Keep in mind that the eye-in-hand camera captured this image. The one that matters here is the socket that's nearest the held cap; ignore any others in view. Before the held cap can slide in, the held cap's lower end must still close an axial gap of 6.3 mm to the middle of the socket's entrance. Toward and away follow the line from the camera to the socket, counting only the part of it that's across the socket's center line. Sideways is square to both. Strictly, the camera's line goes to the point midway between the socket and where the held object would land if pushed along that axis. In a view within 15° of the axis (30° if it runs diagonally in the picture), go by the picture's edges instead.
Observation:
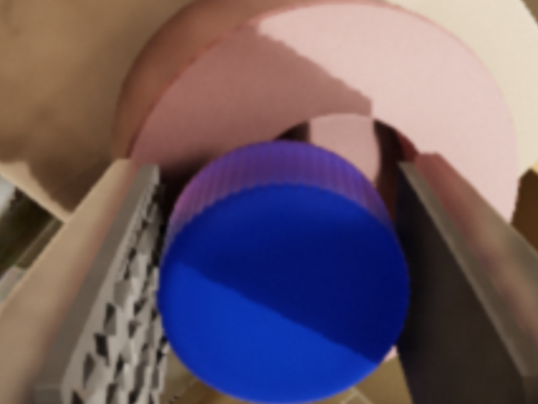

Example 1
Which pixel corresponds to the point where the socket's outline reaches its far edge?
[374, 289]

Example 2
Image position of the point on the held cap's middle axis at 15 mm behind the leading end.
[283, 302]

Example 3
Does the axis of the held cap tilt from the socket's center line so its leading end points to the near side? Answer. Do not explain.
No

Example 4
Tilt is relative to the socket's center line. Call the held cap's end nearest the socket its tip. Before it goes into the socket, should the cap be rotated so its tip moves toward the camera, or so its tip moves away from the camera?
It should be rotated so its tip moves toward the camera.

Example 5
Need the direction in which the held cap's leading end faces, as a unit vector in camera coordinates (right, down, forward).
[0.03, -0.47, 0.88]

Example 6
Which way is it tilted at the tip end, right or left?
right

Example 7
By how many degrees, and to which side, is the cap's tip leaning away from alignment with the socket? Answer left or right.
9 degrees, right

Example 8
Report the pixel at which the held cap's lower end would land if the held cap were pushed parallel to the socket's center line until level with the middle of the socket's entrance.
[269, 226]

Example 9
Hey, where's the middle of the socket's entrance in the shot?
[334, 216]

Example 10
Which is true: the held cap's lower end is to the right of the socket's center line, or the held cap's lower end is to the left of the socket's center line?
Left

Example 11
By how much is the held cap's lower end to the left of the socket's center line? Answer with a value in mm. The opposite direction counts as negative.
9.1

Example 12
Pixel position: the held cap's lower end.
[279, 247]

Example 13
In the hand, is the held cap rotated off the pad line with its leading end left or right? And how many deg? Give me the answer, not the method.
0°

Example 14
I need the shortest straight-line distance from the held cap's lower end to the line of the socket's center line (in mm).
10.0 mm
